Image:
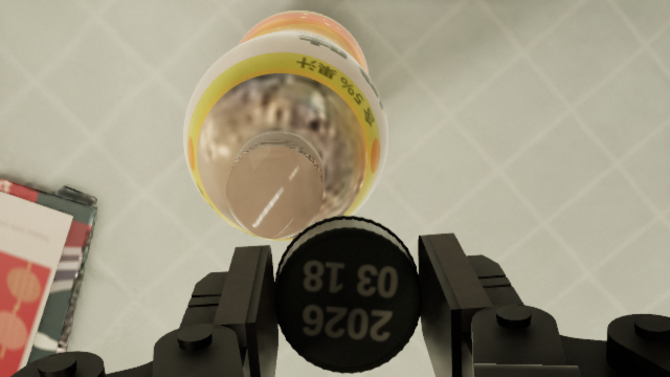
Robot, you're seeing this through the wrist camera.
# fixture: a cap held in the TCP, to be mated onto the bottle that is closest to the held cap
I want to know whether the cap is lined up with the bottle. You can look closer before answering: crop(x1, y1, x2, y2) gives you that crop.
crop(130, 37, 470, 377)
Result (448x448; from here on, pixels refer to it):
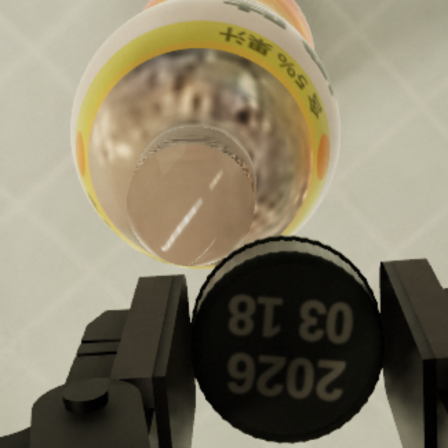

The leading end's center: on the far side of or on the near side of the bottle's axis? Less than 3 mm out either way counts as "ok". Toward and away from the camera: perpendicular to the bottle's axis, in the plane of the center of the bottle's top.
far side

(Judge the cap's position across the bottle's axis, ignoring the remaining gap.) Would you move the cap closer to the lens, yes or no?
Yes

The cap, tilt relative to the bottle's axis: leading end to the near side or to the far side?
far side

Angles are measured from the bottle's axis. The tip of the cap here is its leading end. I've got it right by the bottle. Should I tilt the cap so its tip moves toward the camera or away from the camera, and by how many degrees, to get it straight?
Tip toward the camera, 13°
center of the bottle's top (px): (190, 206)
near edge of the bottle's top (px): (193, 143)
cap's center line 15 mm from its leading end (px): (288, 346)
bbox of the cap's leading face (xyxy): [191, 234, 380, 422]
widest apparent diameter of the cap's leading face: 189 px
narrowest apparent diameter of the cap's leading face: 186 px
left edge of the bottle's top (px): (125, 202)
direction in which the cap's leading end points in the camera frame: [-0.01, -0.05, 1.00]
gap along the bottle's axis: 38.5 mm
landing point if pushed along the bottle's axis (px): (280, 251)
